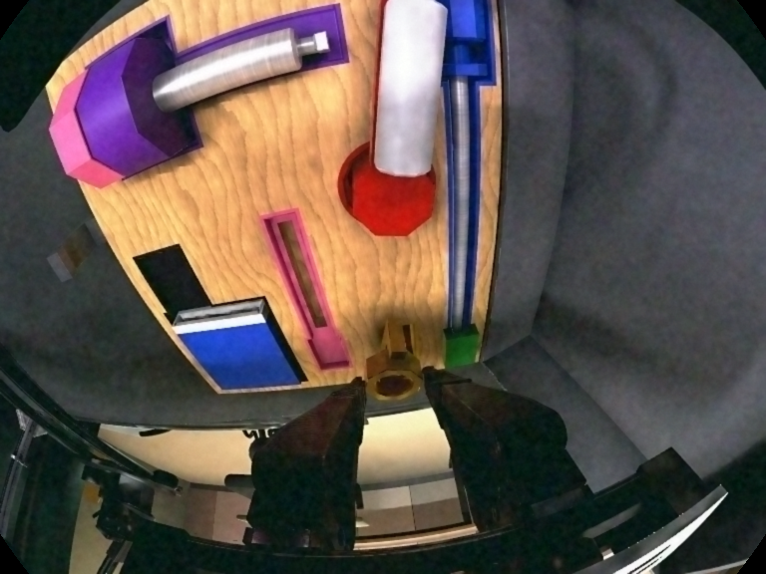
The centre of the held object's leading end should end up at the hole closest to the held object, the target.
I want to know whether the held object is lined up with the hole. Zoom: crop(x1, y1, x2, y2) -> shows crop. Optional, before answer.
crop(310, 290, 440, 420)
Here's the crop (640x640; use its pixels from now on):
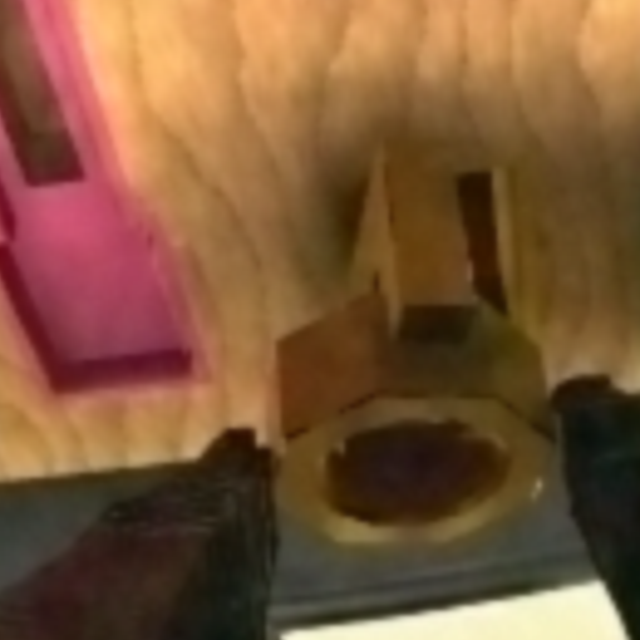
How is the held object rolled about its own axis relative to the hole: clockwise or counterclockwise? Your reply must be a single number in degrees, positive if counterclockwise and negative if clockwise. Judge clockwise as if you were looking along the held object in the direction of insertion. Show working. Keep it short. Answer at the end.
Across its leading end, its midline runs from (353, 254) to (418, 256)
Matched to the hole, that would run from (353, 260) to (418, 250)
So it's rolled about 15° clockwise
So: -15
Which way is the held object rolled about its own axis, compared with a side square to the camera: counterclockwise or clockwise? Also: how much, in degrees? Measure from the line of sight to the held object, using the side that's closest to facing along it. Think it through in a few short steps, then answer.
Across its leading end, its midline runs from (353, 254) to (418, 256)
Square to the camera, that would run from (353, 259) to (418, 251)
So it's rolled about 13° clockwise
So: Clockwise, 13°
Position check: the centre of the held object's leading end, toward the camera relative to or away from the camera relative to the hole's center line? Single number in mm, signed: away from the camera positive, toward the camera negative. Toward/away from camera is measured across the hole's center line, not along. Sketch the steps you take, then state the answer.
Leading end at (386, 255), hole at (477, 291)
Gap along the axis ≈ 1.0 mm
Pushed straight in, it lands at (385, 248)
Its miss has a component of 57.7 px toward the camera
Scale that way ≈ 5.74 px/mm
Offset = 57.7 / 5.74 = 10.1 mm
So: -10.1
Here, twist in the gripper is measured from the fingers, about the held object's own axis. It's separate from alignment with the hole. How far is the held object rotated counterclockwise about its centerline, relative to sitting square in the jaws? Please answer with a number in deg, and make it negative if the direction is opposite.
-12
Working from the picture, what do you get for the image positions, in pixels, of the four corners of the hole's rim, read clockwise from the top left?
(419, 183), (511, 168), (527, 382), (448, 394)
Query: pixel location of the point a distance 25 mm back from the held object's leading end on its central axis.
(409, 449)
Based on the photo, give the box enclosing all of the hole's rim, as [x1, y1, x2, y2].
[419, 168, 527, 394]
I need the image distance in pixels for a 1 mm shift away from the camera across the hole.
5.5
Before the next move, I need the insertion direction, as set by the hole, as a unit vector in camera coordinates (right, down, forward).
[-0.09, -0.64, 0.76]
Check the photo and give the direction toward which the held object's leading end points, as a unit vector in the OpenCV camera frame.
[-0.08, -0.63, 0.78]
